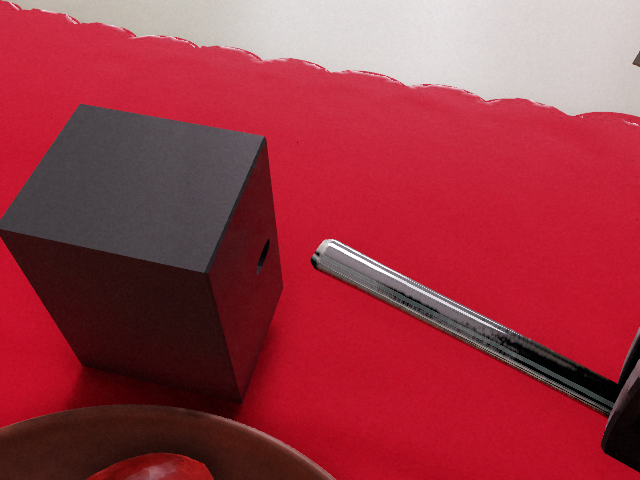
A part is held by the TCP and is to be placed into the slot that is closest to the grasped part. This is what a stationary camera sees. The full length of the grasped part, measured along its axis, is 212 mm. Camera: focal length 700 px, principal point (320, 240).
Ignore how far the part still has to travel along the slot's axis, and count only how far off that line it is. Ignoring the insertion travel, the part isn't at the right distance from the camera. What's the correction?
Move it farther from the camera.

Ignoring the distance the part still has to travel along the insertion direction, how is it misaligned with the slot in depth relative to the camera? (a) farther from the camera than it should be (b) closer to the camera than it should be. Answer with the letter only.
b

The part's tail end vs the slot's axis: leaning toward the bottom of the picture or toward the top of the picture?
Down

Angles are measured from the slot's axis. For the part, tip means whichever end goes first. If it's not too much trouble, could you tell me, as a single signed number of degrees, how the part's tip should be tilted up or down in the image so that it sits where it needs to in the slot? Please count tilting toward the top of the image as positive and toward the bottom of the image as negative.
-16°

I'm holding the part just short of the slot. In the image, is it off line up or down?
up

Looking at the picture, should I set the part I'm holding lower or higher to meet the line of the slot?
lower

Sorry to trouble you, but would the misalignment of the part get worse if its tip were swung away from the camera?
Yes

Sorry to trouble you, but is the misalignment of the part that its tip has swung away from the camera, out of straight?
Yes
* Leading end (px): (317, 250)
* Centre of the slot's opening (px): (263, 256)
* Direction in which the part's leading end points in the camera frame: [-0.86, -0.44, 0.26]
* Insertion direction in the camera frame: [-0.97, -0.19, 0.17]
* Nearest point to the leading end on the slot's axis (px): (317, 267)
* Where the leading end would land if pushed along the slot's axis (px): (262, 239)
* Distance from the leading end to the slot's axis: 6.2 mm
